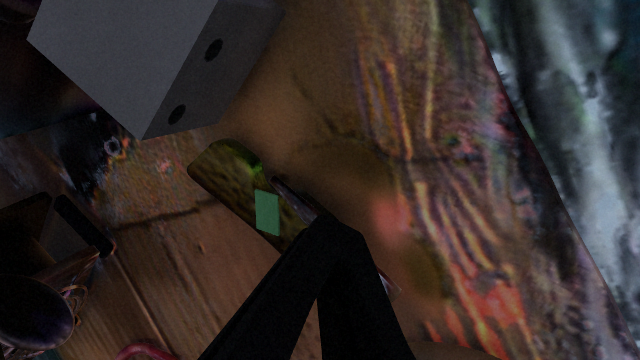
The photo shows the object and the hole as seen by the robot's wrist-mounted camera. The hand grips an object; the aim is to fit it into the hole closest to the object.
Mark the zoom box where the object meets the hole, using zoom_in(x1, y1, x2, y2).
zoom_in(150, 10, 390, 250)
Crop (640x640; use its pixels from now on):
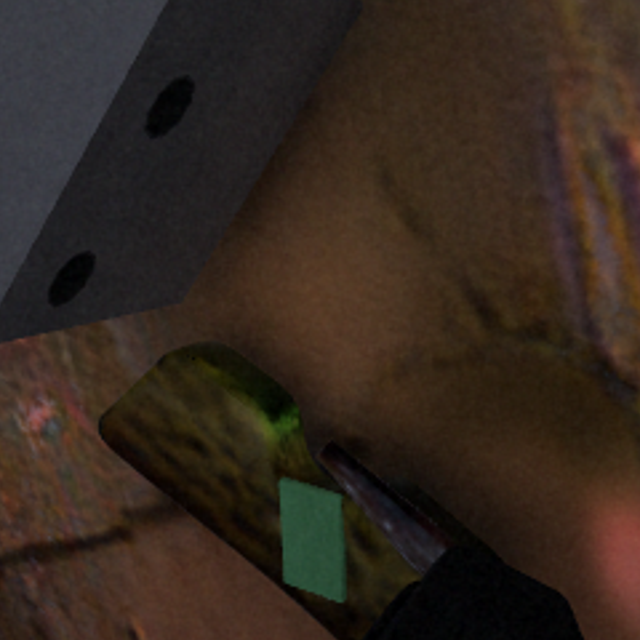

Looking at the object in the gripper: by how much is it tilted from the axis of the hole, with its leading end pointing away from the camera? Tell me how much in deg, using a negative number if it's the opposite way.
-11

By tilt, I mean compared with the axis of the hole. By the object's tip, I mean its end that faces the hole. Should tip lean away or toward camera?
away

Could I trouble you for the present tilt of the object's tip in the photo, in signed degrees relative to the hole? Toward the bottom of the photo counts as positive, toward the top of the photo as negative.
-3°

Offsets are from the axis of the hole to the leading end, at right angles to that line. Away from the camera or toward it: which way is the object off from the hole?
toward

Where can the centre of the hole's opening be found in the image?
(71, 278)

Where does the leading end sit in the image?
(322, 447)

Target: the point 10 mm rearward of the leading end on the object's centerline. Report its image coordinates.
(392, 513)

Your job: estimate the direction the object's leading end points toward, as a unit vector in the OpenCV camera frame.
[-0.72, -0.69, -0.04]

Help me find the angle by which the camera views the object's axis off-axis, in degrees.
88 degrees

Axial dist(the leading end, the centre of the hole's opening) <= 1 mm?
no

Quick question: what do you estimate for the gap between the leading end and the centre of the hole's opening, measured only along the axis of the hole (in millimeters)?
34 mm

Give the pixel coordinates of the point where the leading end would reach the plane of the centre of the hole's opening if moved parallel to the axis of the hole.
(88, 244)

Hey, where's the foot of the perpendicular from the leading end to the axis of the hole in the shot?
(301, 479)
